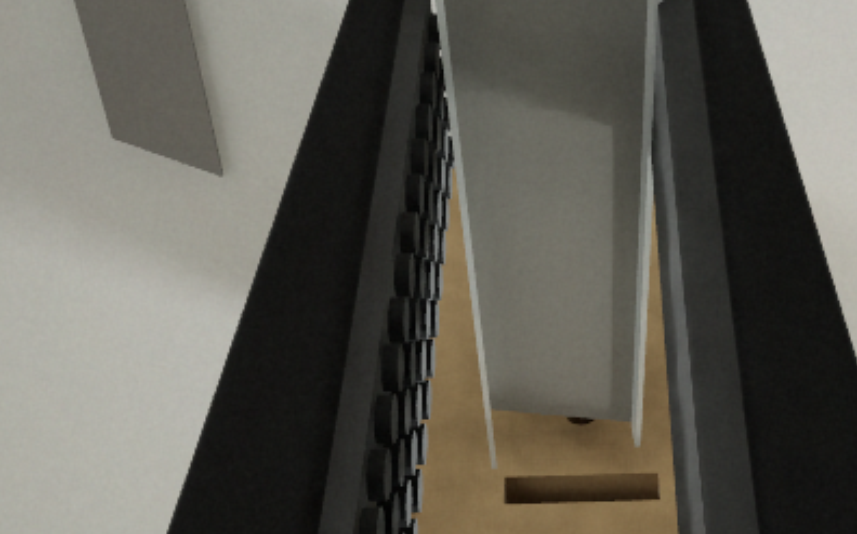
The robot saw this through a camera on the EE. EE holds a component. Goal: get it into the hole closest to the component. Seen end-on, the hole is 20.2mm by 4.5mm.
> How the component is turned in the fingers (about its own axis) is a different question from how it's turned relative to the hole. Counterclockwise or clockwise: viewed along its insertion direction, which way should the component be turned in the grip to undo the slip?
It should be turned clockwise in the grip.
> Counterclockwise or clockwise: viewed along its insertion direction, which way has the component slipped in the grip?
It has slipped counterclockwise in the grip.
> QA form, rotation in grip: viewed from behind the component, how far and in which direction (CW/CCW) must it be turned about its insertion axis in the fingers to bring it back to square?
8.3° CW
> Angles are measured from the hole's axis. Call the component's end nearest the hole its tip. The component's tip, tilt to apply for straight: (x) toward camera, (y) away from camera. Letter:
x
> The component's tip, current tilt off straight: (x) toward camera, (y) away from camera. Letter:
y
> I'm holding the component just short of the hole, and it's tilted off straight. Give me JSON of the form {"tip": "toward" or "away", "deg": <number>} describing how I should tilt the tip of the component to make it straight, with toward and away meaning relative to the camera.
{"tip": "toward", "deg": 13.7}
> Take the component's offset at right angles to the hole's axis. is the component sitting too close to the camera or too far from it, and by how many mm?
too far from the camera, 3.2 mm
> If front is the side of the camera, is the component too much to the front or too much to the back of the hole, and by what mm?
Too much to the back, 3.2 mm.
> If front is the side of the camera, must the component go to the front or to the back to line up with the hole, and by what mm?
To the front, 3.2 mm.
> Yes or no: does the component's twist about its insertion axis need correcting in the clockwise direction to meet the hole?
Yes
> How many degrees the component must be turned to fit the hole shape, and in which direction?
8.3° clockwise
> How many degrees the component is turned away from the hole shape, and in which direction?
8.3° counterclockwise
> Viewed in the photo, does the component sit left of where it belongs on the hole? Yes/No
Yes
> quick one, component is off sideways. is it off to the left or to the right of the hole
to the left
